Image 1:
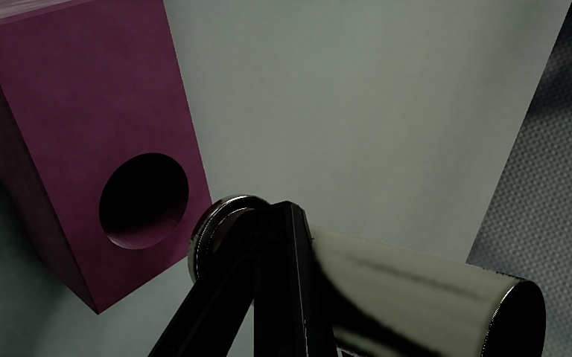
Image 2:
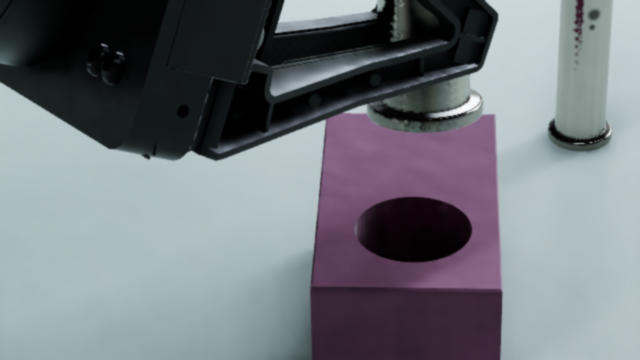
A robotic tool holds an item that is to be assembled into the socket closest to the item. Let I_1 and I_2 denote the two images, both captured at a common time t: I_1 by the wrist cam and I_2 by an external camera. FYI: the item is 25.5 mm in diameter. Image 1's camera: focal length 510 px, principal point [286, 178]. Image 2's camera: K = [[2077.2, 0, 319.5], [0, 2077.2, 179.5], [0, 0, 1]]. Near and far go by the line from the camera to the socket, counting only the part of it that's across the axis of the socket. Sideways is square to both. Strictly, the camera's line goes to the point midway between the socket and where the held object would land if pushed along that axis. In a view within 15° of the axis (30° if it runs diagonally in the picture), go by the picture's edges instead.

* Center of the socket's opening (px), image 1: [147, 201]
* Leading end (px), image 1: [234, 248]
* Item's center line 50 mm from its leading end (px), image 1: [423, 317]
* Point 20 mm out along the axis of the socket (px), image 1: [192, 227]
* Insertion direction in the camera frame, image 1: [-0.71, -0.27, 0.64]
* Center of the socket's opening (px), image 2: [413, 228]
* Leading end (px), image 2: [424, 113]
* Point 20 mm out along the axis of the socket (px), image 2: [413, 154]
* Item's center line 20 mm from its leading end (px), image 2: [423, 26]
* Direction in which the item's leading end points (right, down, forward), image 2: [0.03, 0.93, 0.37]
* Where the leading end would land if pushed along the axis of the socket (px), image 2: [424, 235]
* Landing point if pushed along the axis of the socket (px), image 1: [157, 205]
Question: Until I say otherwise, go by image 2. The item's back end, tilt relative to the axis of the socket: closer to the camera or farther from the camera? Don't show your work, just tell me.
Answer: Farther
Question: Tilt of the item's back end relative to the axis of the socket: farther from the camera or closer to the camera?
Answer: Farther
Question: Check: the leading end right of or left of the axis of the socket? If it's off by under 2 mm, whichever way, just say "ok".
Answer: Right
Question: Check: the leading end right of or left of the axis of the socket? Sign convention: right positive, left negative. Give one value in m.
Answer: 0.0024
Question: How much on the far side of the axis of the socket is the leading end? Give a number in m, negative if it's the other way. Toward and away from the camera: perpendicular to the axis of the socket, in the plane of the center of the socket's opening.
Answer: -0.0025
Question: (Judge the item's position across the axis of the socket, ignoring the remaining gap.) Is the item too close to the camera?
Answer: Yes.
